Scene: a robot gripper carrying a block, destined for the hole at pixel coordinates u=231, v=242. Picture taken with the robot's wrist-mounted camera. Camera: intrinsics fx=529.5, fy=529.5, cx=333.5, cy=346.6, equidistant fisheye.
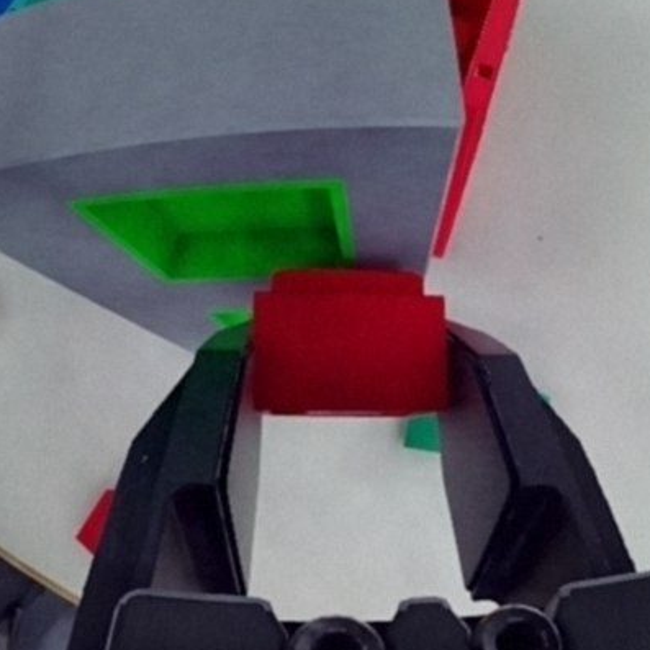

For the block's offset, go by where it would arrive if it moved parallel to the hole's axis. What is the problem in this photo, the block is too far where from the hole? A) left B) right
B
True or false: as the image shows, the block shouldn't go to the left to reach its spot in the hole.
False
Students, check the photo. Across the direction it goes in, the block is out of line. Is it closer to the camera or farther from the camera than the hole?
Farther
